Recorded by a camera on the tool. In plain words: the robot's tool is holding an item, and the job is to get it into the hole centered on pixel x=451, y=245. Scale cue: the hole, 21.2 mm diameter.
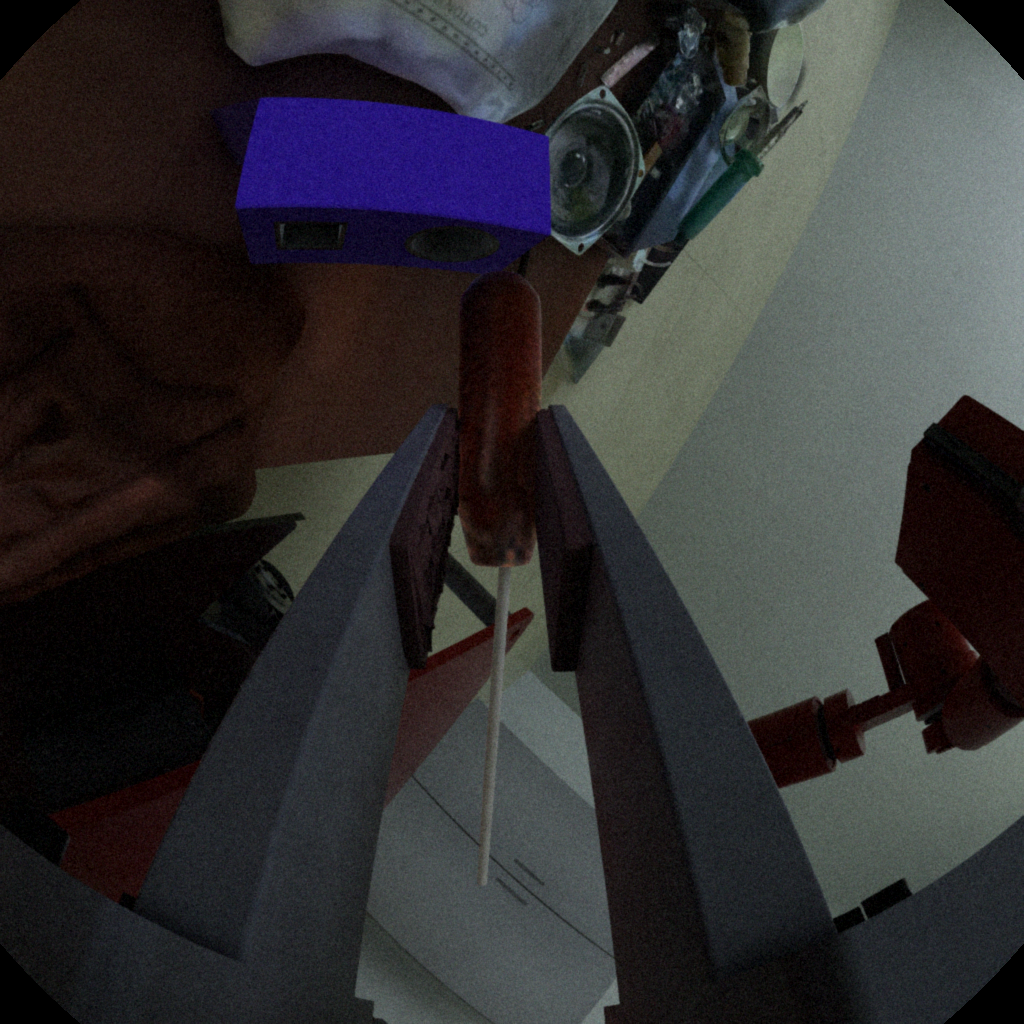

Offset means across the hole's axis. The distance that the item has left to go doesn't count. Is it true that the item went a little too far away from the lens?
No
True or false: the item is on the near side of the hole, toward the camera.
True
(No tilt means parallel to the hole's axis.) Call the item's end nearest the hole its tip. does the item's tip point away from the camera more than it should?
yes
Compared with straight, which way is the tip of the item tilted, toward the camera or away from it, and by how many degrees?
Away from the camera, 11°
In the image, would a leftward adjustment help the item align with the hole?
Yes
